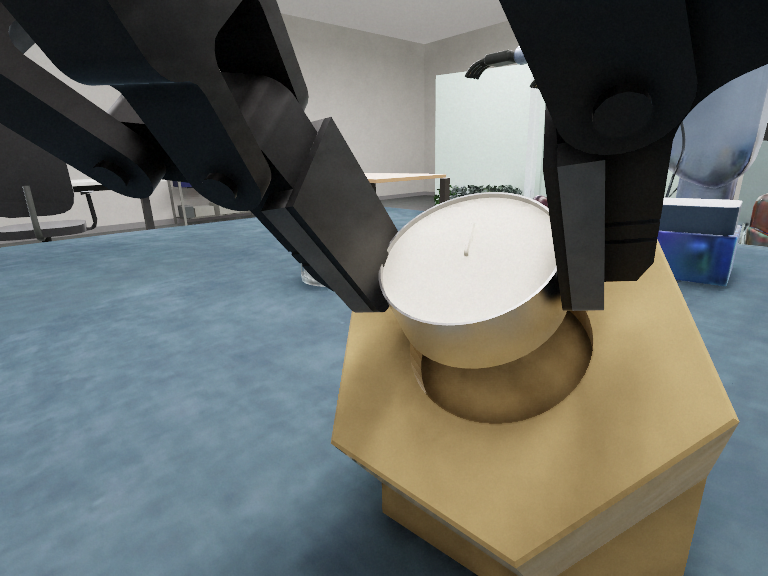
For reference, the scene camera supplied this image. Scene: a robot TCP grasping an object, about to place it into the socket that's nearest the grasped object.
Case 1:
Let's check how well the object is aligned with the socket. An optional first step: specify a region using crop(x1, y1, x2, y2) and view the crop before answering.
crop(350, 130, 740, 520)
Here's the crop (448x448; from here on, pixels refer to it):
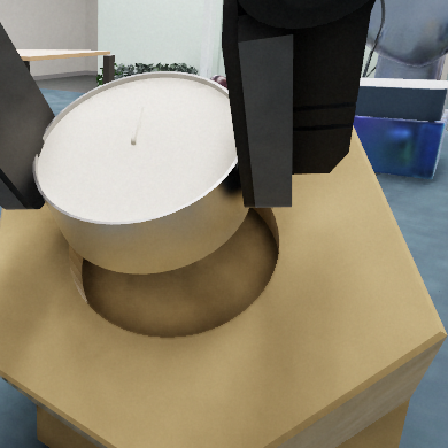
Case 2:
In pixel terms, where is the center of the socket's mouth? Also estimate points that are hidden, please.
(165, 237)
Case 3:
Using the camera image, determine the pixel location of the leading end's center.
(148, 192)
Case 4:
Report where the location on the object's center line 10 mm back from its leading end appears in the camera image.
(137, 157)
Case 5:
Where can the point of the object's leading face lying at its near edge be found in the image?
(176, 270)
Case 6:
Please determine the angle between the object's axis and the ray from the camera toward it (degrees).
42
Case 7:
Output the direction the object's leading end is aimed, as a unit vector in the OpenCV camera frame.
[0.36, 0.66, 0.67]
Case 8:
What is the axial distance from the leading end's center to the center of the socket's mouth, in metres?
0.0065
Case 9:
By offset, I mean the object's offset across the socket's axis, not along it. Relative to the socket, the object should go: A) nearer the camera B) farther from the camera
A
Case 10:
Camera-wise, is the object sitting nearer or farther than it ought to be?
farther
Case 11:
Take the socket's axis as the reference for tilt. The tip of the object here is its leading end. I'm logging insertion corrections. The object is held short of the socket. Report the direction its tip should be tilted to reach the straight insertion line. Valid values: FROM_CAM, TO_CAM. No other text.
FROM_CAM
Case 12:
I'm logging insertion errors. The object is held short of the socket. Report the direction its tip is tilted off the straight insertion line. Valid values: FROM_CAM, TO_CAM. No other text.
TO_CAM
